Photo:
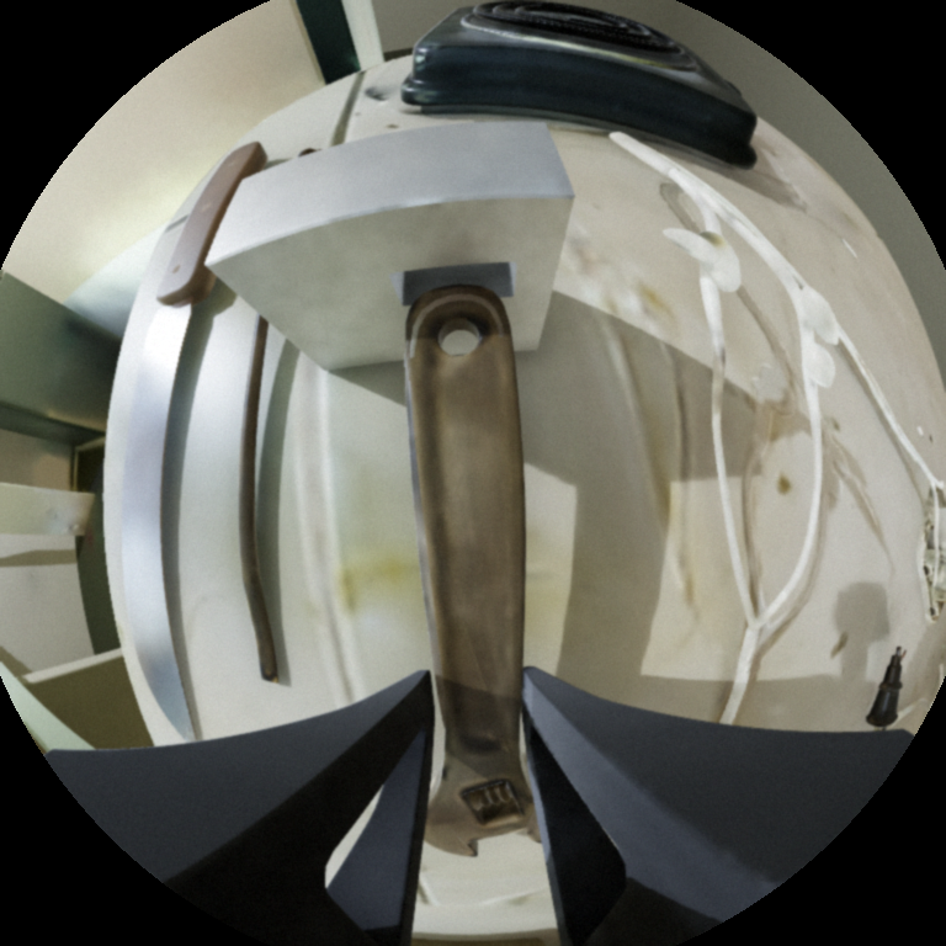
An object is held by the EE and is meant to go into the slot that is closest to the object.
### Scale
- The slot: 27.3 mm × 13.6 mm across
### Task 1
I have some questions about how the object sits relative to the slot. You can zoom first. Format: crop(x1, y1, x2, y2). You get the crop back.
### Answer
crop(290, 190, 810, 710)
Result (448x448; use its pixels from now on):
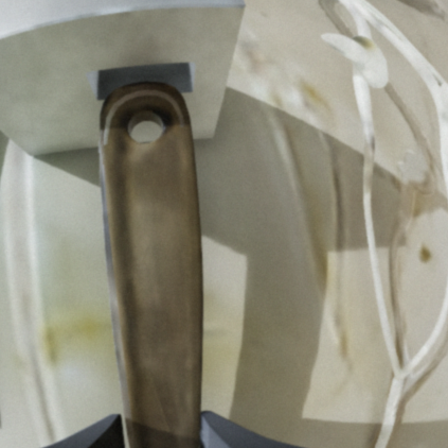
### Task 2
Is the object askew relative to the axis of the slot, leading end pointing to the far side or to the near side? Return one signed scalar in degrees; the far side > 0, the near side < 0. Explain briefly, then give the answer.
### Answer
If it were straight, the object would be seen about 54° from end-on
It's seen about 61° from end-on
Its tail end leans 61 - 54 = 7° to the far side, so its leading end points to the near side
Answer: -7
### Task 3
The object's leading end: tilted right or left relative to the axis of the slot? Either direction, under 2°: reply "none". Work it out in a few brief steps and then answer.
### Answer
Leading end at (143, 87)
50 mm back along its center line: (153, 284)
If it were straight, that would be at (153, 287)
The difference has a component of 0.4 px right
At about 4.4 px/mm, that's 0.4 / 4.4 = 0.1 mm
Its tail end leans asin(0.1 / 50) = 0° that way
Answer: none
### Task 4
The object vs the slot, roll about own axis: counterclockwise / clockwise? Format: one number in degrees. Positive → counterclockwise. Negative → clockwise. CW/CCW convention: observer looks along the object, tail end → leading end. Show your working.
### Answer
Across its leading end, its midline runs from (118, 89) to (168, 86)
Matched to the slot, that would run from (118, 89) to (168, 85)
So it's rolled about 1° clockwise
Answer: -1
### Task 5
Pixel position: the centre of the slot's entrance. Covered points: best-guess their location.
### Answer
(142, 81)
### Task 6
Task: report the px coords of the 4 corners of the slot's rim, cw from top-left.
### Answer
(84, 72), (195, 62), (193, 92), (96, 100)
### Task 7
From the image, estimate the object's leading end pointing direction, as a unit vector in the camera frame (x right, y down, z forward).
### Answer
[-0.05, -1.00, -0.02]
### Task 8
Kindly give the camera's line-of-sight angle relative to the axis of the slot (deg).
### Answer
53°
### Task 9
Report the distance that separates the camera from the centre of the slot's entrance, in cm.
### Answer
8.4 cm
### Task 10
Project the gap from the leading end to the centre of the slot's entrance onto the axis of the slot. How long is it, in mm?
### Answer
2.2 mm
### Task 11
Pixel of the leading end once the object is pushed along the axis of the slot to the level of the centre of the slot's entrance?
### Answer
(143, 81)
